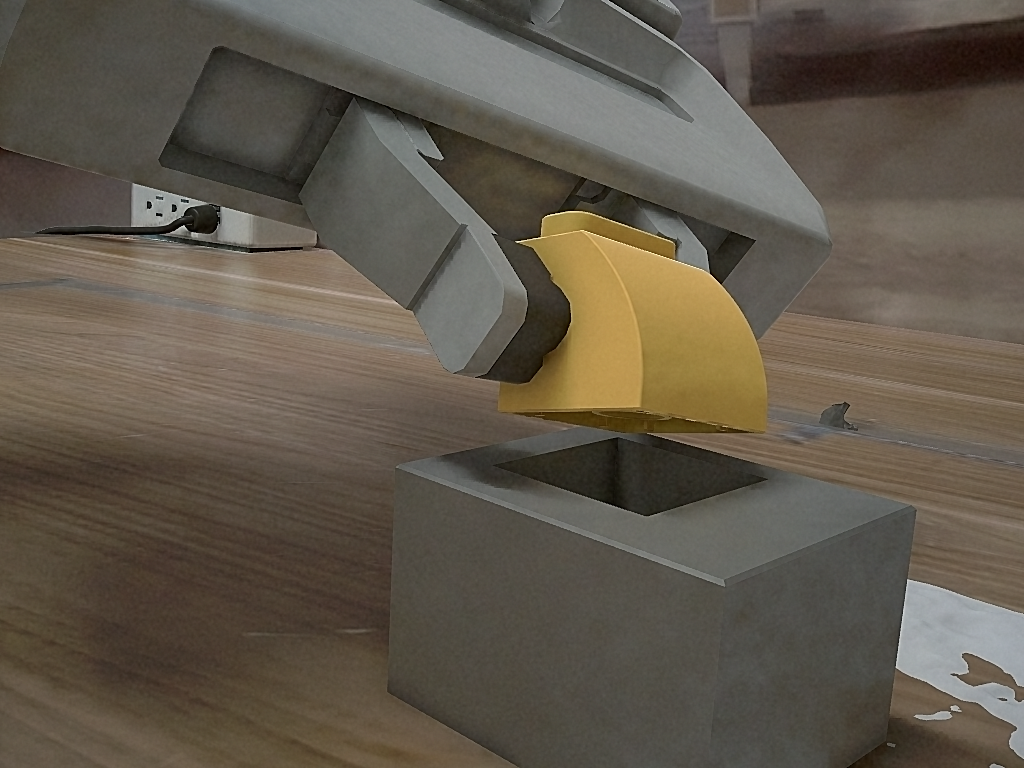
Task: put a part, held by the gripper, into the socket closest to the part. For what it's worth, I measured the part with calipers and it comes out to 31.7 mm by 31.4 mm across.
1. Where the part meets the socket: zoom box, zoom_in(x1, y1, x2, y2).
zoom_in(270, 60, 850, 640)
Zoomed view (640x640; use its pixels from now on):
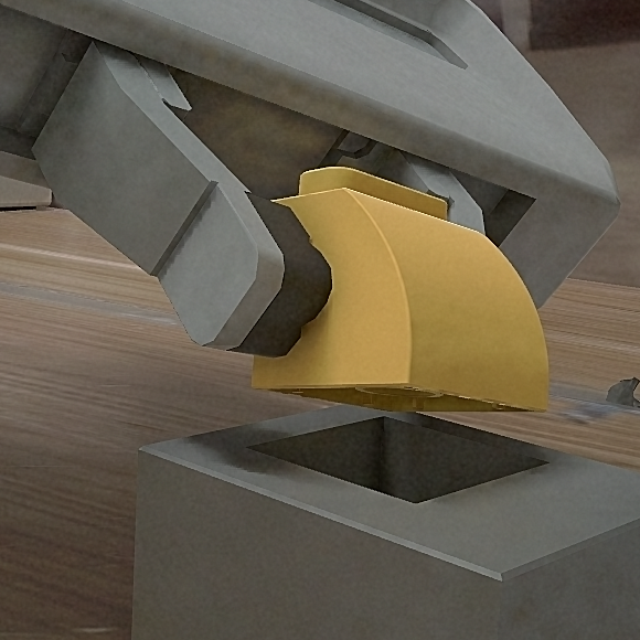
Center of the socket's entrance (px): [397, 454]
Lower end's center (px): [398, 400]
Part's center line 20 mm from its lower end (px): [408, 268]
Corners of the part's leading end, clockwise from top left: [249, 388], [407, 385], [548, 412], [391, 411]
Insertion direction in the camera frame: [-0.06, 0.98, 0.21]
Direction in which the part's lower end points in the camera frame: [-0.09, 0.99, -0.12]
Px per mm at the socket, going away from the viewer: 1.8
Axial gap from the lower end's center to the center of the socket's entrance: 9 mm
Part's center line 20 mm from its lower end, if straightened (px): [408, 267]
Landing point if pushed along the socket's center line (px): [393, 457]
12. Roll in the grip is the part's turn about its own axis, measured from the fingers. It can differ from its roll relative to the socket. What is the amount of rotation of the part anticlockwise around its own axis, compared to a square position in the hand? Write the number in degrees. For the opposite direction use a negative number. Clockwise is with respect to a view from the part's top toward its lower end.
+1
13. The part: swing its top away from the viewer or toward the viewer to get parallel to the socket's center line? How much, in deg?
19° toward
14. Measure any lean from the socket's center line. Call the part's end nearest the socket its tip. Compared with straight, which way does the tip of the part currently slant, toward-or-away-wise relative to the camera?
Toward the camera
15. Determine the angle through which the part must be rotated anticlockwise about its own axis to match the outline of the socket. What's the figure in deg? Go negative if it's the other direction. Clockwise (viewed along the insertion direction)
+4
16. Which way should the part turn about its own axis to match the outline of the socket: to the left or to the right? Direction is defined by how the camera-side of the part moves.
Right
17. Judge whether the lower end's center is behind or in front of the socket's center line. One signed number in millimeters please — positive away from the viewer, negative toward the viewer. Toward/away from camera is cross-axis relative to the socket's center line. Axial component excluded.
-2
